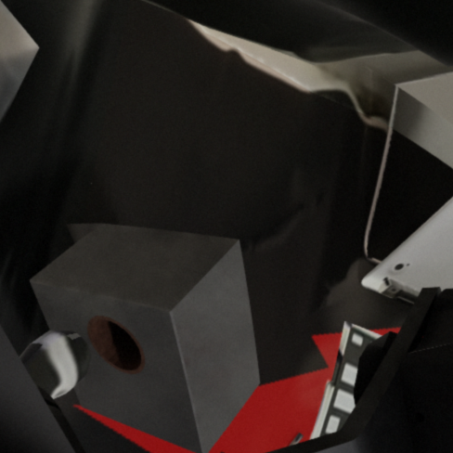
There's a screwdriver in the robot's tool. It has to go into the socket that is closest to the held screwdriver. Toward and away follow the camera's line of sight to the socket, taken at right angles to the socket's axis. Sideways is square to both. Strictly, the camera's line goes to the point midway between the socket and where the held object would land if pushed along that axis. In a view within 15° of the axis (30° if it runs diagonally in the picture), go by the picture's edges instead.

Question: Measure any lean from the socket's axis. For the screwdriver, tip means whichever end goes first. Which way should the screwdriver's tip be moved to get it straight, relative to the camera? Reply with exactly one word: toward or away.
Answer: toward
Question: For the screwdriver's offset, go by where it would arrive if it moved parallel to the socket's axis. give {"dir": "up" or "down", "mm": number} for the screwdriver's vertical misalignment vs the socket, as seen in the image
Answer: {"dir": "up", "mm": 9}
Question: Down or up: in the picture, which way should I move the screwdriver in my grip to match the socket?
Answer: down
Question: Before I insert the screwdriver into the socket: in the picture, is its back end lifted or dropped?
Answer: Lifted
